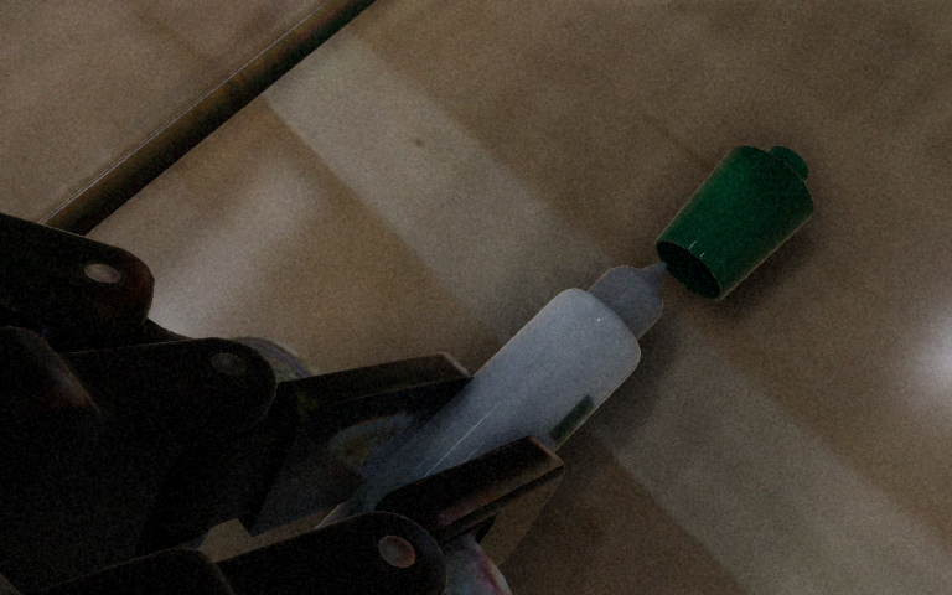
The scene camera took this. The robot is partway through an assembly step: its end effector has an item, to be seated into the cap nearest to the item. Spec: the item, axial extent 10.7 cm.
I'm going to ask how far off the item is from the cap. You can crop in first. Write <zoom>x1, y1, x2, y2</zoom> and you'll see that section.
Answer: <zoom>420, 80, 790, 450</zoom>
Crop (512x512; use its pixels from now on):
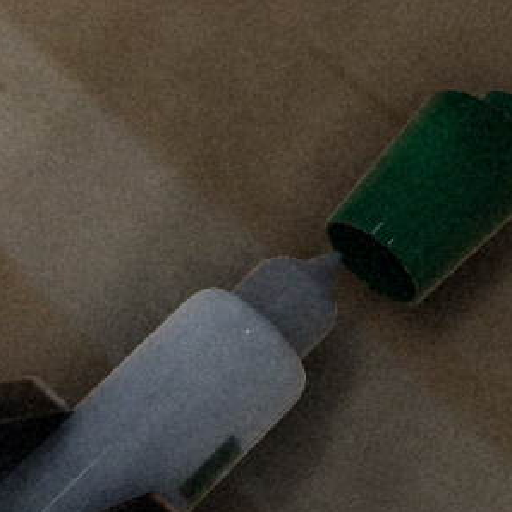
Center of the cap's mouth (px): (370, 262)
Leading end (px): (338, 253)
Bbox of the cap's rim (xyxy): [327, 222, 416, 301]
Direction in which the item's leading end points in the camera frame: [0.71, -0.67, 0.21]
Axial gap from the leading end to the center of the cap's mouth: 2.6 mm
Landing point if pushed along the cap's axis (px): (352, 239)
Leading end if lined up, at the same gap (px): (357, 276)

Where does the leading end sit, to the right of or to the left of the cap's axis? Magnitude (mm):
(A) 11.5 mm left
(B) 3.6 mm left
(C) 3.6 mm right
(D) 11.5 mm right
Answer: B

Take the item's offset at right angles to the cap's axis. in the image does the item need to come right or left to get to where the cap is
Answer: right

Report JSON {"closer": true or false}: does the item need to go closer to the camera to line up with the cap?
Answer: {"closer": false}

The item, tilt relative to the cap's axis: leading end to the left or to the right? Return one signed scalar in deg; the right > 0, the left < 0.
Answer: 1

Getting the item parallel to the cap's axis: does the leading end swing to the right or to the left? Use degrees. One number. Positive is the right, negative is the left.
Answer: -1

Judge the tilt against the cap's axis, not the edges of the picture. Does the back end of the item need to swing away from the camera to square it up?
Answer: Yes

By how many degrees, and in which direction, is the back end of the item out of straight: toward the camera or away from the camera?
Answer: 4°, toward the camera
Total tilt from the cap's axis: 4°
